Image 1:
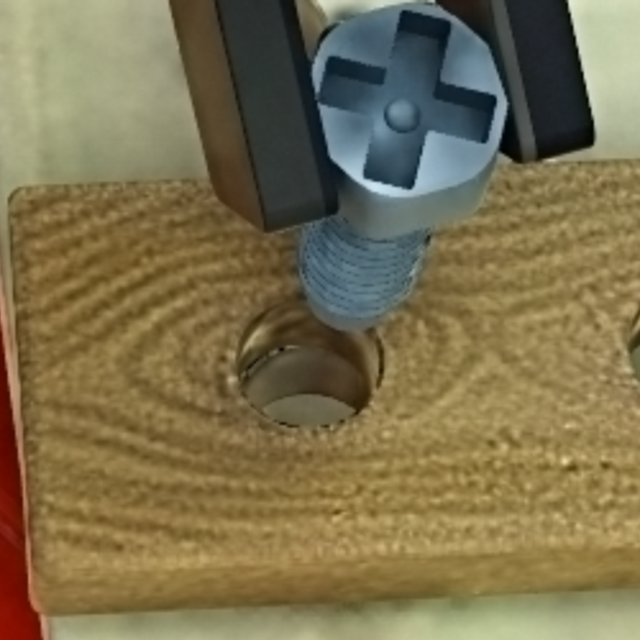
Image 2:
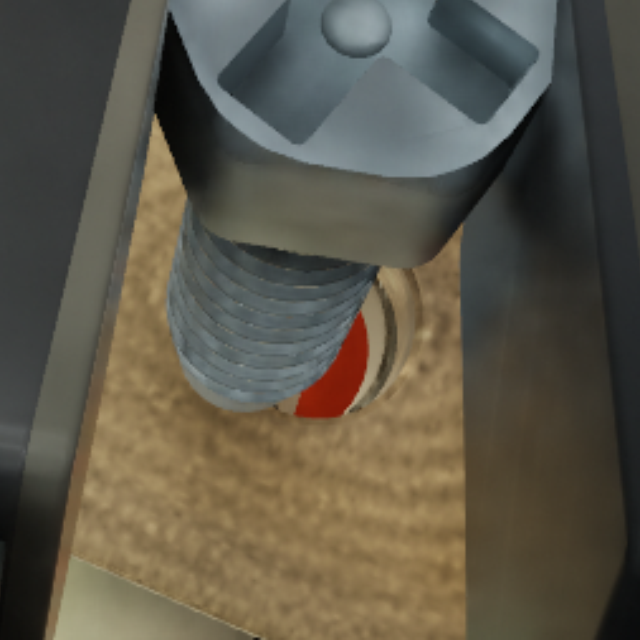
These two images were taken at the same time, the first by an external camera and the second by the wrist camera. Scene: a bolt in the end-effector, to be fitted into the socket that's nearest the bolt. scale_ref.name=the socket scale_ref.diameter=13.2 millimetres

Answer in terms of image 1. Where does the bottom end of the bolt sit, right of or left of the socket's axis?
right

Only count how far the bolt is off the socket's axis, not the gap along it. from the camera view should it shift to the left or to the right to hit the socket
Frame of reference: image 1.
to the left

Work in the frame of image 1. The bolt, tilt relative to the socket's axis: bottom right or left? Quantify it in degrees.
3° left

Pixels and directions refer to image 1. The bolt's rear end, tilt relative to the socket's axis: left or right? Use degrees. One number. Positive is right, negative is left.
3
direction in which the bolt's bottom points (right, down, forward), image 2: [-0.15, 0.52, 0.84]
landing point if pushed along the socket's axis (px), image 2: (238, 357)

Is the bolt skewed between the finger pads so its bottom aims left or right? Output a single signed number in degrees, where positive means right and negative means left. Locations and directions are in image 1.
0
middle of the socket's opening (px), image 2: (319, 315)
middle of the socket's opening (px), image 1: (307, 360)
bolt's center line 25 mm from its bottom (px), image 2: (290, 212)
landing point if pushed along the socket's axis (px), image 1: (346, 313)
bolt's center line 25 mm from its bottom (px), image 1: (375, 202)
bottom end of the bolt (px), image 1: (349, 290)
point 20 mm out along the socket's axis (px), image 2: (352, 268)
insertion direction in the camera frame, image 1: [-0.02, 0.41, 0.91]

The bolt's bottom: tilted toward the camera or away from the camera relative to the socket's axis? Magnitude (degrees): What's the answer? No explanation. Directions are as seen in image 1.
10° away
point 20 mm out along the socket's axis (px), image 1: (318, 257)

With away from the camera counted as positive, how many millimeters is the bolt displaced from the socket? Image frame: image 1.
5 mm

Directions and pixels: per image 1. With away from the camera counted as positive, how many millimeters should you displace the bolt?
-5 mm
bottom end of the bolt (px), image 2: (242, 349)
